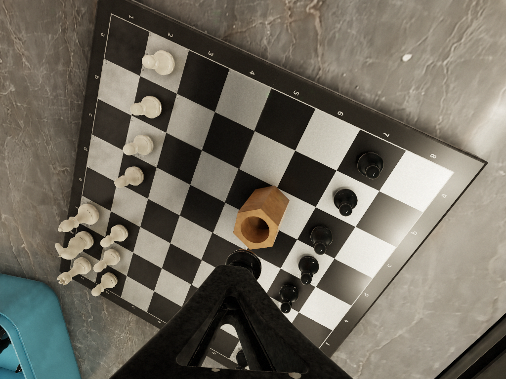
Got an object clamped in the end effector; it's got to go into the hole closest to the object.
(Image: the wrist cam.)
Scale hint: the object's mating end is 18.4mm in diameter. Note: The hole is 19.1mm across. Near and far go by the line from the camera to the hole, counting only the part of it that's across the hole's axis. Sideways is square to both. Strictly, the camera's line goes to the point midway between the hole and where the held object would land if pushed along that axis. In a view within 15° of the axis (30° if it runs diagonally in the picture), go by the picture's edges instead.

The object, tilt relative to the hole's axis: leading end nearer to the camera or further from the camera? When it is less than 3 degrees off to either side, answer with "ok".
ok

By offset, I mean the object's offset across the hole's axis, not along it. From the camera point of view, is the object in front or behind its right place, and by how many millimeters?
In front, 5 mm

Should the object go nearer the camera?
No

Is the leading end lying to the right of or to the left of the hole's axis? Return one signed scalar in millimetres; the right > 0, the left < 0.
4
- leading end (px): (245, 263)
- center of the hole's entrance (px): (254, 229)
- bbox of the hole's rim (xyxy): [240, 216, 269, 243]
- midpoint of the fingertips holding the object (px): (229, 283)
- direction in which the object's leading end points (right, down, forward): [0.26, -0.35, 0.90]
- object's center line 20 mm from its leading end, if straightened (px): (232, 288)
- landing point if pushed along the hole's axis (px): (263, 227)
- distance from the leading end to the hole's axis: 6 mm
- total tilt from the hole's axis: 1 degree
